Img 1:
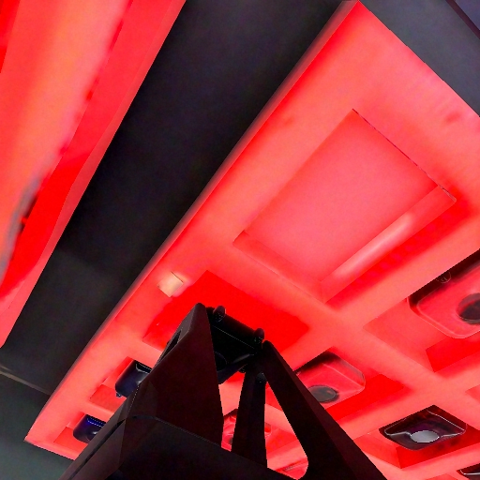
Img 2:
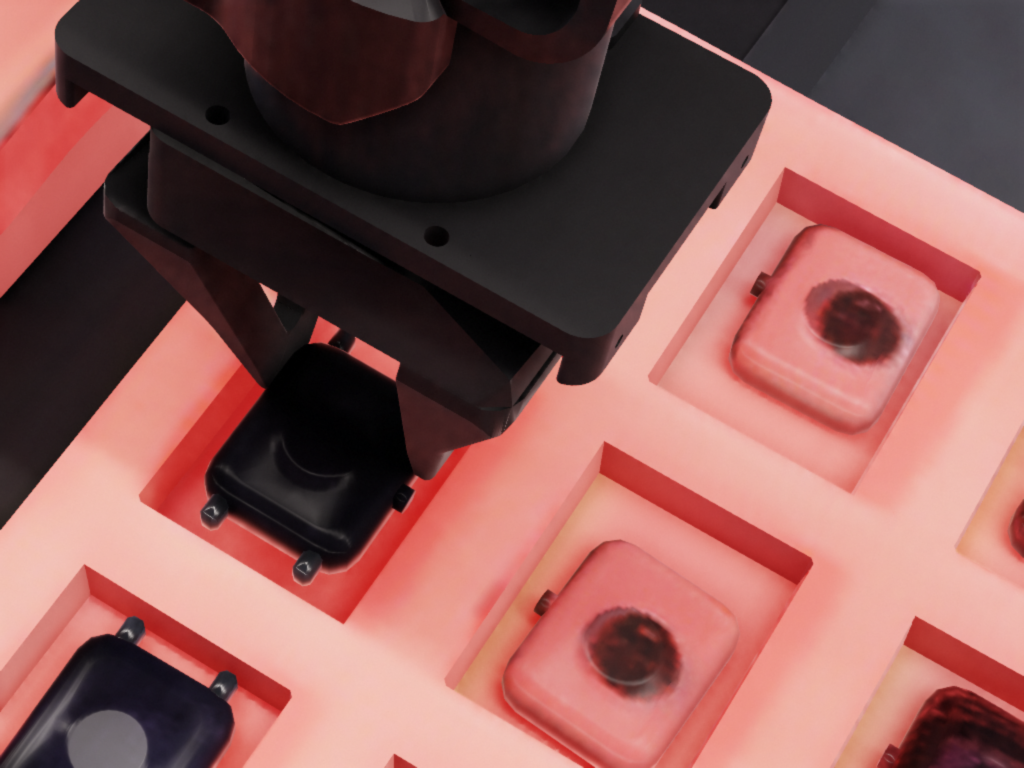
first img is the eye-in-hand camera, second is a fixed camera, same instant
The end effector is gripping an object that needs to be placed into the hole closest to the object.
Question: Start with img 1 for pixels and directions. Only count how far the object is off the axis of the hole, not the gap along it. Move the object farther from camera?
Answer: No

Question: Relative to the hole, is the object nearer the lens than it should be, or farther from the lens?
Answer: Farther
